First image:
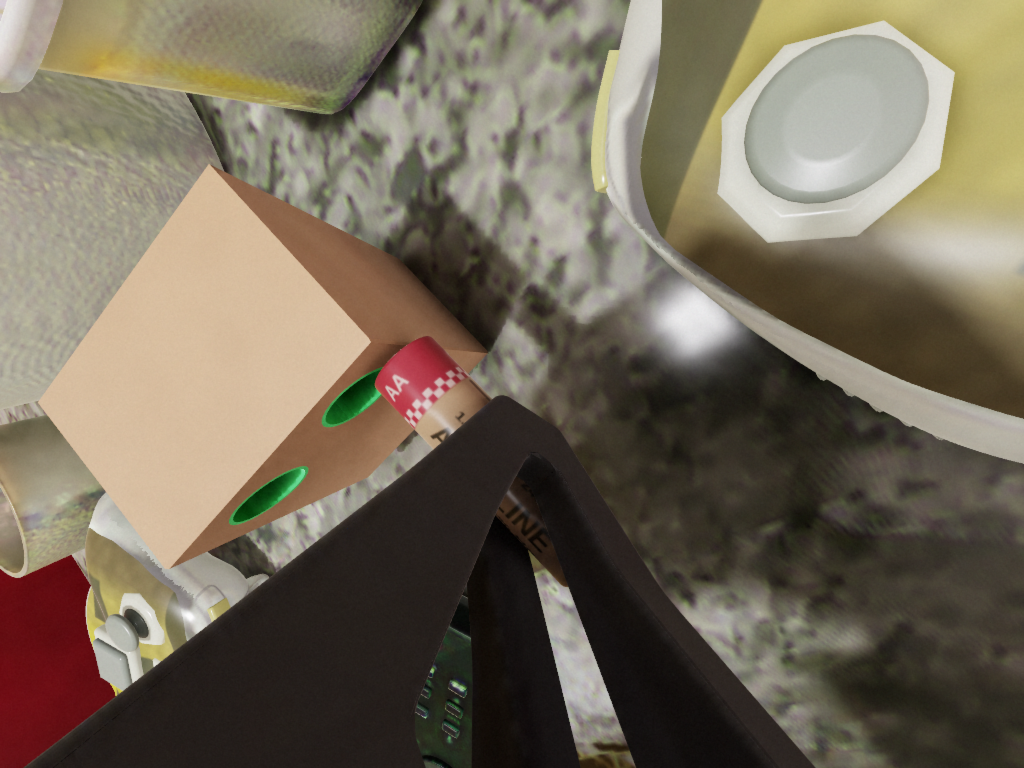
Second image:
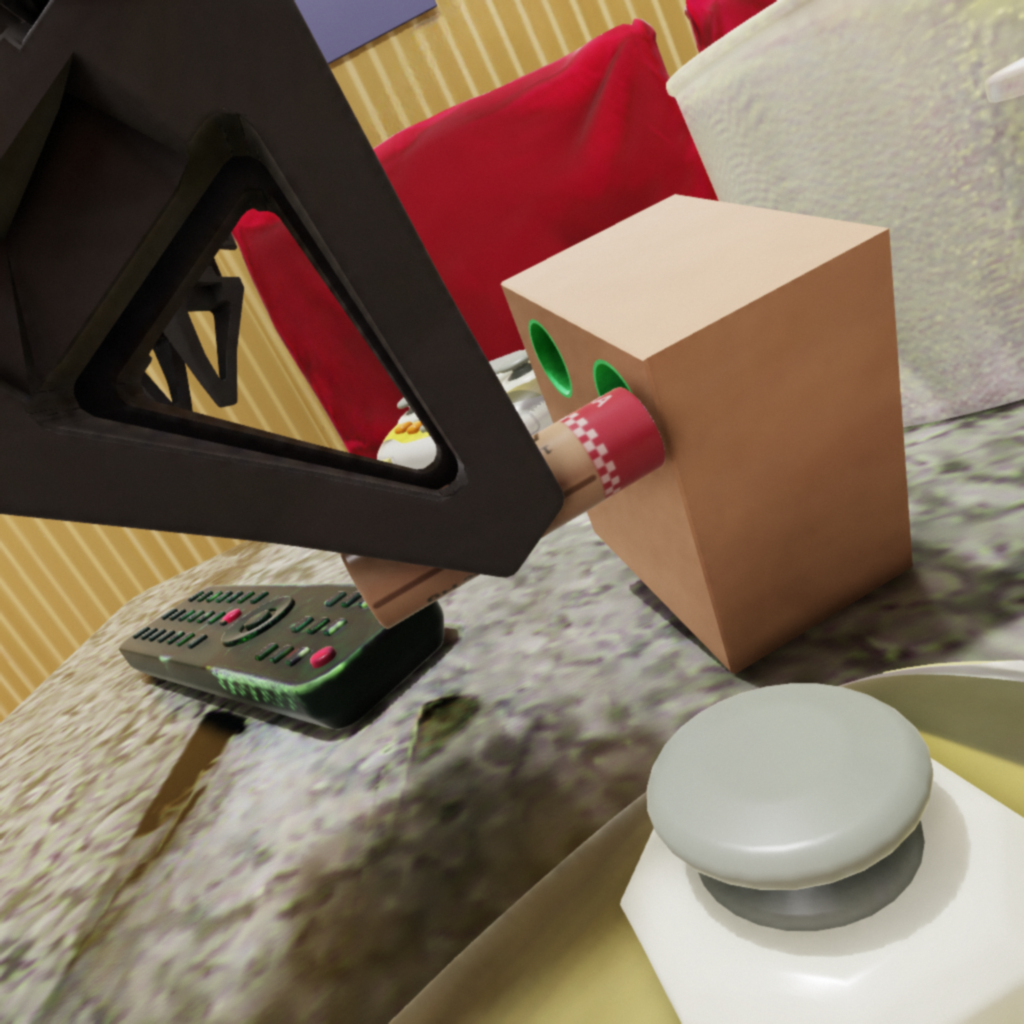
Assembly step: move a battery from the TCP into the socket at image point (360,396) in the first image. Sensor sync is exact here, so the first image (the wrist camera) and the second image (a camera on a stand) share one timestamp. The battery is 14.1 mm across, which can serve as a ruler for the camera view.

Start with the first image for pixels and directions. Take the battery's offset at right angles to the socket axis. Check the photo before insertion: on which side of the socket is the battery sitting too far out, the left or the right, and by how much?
The right, 11 mm
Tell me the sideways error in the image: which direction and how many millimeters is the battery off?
Right, 11 mm
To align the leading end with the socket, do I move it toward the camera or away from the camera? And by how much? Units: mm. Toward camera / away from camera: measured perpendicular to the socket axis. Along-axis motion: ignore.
away, 7 mm
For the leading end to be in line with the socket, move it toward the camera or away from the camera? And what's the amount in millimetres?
away, 7 mm
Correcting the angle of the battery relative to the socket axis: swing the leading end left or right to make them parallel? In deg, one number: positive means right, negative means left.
1
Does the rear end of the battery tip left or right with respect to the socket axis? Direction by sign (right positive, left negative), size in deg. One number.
1
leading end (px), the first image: x=399, y=357
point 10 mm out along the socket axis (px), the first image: x=393, y=433
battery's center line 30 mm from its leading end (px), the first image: x=510, y=473
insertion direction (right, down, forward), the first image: [-0.69, -0.72, 0.12]
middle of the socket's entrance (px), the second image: x=620, y=406
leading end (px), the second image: x=646, y=422
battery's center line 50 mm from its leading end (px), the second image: x=364, y=587
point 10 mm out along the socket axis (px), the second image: x=570, y=433
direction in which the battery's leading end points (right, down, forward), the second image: [0.86, -0.50, 0.12]
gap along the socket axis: 1 mm
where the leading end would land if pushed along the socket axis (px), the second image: x=653, y=418
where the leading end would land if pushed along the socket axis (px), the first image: x=394, y=352
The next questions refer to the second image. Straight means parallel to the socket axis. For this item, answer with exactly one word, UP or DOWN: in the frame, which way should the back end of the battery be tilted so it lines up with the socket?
UP
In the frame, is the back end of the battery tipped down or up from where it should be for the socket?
down
